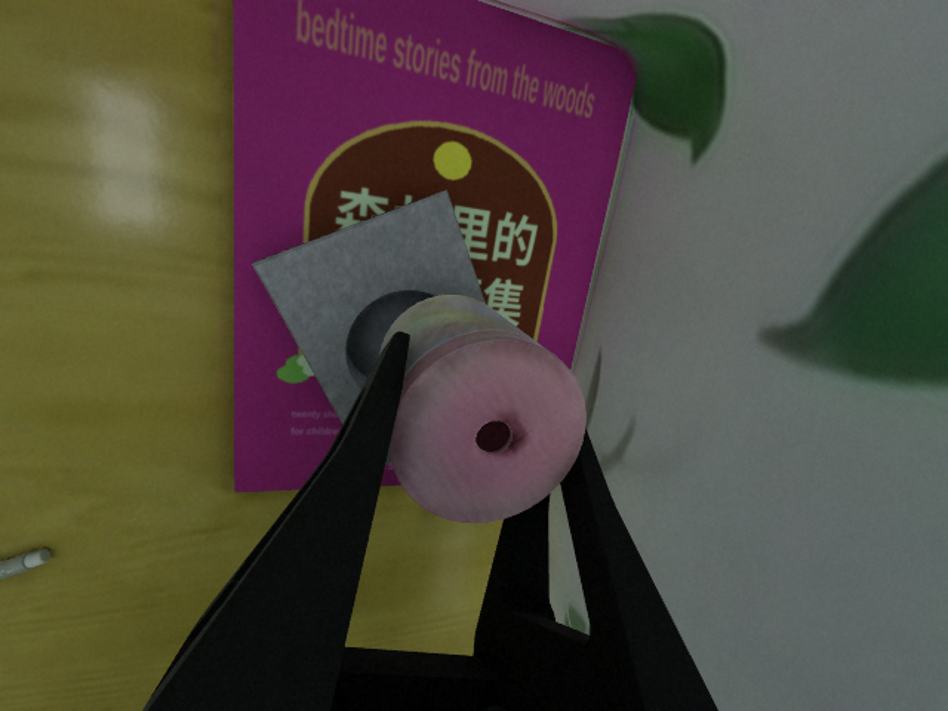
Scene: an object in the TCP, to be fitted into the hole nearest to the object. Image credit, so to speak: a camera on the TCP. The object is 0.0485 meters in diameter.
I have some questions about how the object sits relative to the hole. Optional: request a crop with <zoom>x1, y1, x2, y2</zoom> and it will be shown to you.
<zoom>310, 150, 640, 480</zoom>
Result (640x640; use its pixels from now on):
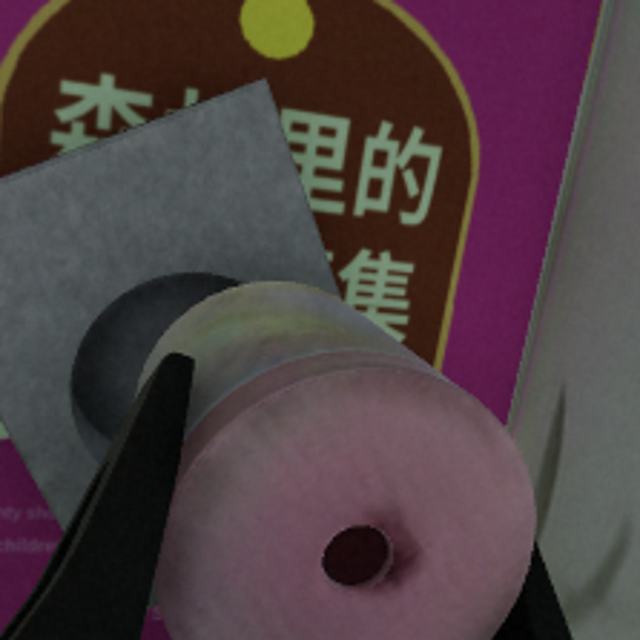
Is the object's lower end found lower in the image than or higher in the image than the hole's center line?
Higher
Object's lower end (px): (269, 411)
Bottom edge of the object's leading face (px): (271, 530)
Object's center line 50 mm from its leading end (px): (345, 538)
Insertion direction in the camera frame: [-0.32, -0.29, 0.90]
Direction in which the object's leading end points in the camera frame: [-0.25, -0.30, 0.92]
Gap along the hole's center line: 25.3 mm
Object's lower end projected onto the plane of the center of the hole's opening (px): (238, 376)
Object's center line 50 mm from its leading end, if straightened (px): (374, 531)
